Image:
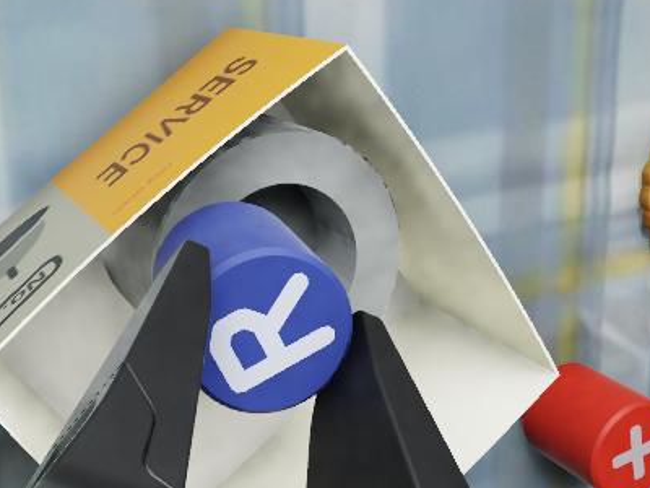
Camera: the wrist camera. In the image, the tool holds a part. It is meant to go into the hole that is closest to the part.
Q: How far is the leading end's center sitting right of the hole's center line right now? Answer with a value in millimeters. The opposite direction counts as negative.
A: -14
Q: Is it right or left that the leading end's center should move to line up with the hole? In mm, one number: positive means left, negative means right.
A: -14
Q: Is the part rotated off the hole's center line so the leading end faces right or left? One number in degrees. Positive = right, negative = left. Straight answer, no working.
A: +8.7
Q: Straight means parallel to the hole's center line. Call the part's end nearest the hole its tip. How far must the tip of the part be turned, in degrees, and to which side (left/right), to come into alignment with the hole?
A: 8.7 degrees, left
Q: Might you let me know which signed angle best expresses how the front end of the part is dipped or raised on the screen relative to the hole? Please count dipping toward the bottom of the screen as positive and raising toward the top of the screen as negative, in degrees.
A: -2.7°
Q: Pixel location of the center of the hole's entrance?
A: (282, 265)
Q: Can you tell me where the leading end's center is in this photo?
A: (227, 274)
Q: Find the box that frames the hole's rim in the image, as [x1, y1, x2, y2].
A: [204, 183, 356, 345]
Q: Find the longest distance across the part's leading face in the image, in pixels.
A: 152 px
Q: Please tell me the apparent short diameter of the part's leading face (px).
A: 142 px
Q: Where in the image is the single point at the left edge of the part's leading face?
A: (150, 279)
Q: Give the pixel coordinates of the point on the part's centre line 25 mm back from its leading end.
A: (261, 326)
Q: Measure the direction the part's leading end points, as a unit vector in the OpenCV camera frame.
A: [-0.22, -0.32, 0.92]
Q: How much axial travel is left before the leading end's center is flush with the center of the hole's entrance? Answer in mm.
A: 6 mm
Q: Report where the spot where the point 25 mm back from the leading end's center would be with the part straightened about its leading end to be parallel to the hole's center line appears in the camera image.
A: (284, 317)
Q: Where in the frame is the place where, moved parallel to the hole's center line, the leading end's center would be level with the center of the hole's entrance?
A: (216, 266)
